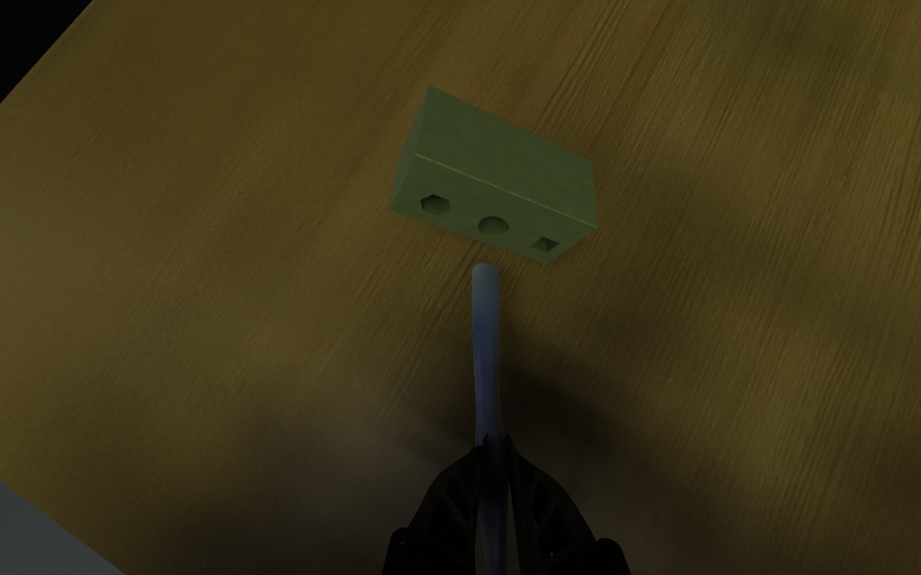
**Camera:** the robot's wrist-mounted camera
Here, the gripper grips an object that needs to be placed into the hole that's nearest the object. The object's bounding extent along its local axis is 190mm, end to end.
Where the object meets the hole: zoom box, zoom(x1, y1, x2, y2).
zoom(410, 200, 590, 380)
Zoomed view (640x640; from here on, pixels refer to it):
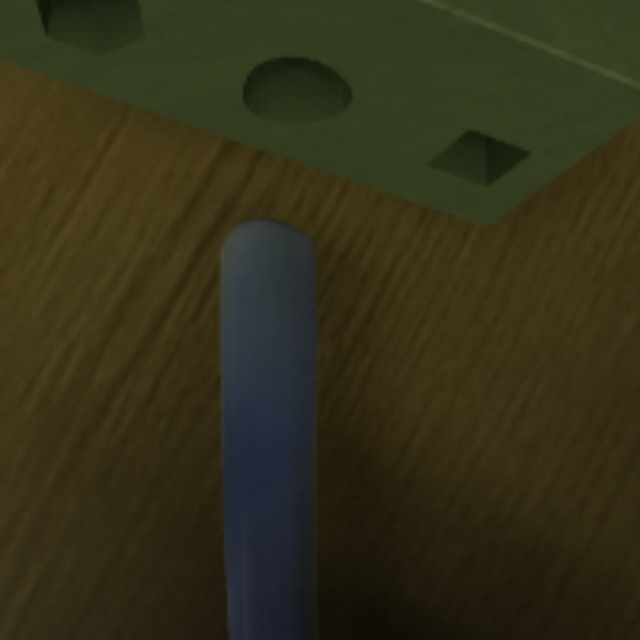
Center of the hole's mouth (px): x=295, y=92
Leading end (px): x=265, y=232
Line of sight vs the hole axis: 53 deg
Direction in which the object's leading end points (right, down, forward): [0.01, -0.89, 0.45]
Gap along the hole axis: 19.5 mm
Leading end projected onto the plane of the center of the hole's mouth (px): x=272, y=129
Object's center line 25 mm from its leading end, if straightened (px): x=254, y=379
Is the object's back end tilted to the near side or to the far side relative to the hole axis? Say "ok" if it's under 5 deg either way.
ok
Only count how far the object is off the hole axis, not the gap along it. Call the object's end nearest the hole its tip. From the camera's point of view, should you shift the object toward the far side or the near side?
The near side
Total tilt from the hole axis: 5 deg
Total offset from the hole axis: 10.6 mm
